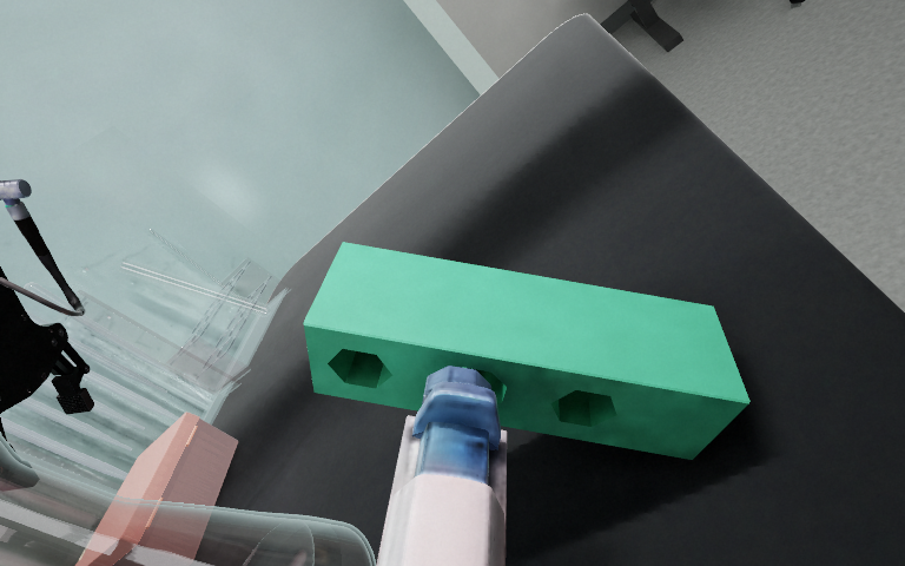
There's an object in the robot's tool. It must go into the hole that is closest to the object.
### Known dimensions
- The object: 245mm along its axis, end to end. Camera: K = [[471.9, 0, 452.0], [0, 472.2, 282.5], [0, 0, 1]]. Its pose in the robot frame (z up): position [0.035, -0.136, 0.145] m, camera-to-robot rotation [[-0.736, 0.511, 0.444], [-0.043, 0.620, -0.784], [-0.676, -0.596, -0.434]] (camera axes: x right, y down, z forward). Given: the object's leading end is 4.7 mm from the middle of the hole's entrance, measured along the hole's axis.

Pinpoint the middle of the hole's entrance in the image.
(471, 389)

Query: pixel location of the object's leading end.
(458, 388)

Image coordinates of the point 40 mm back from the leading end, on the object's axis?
(441, 542)

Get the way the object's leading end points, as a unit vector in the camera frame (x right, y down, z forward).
[0.09, -0.59, 0.80]

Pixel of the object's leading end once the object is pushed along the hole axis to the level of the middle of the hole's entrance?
(460, 374)

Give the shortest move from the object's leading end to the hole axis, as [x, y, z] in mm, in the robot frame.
[2.0, -0.2, -7.1]

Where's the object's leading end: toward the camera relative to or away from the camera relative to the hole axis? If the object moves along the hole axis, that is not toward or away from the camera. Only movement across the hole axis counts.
toward

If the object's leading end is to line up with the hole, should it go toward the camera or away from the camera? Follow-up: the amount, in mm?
away, 6.4 mm

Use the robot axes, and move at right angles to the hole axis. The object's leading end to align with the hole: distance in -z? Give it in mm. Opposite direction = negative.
+7.1

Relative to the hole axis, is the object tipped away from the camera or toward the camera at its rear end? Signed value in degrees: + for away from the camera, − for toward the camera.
-6.5

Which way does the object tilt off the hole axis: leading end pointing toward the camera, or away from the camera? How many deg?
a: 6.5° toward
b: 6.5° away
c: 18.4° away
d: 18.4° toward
b

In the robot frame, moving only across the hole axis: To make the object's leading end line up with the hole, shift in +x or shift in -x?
+x

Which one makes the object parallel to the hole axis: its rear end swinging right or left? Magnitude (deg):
left, 1.8°

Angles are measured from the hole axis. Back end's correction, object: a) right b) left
b

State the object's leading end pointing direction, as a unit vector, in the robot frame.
[-0.01, -1.00, -0.06]
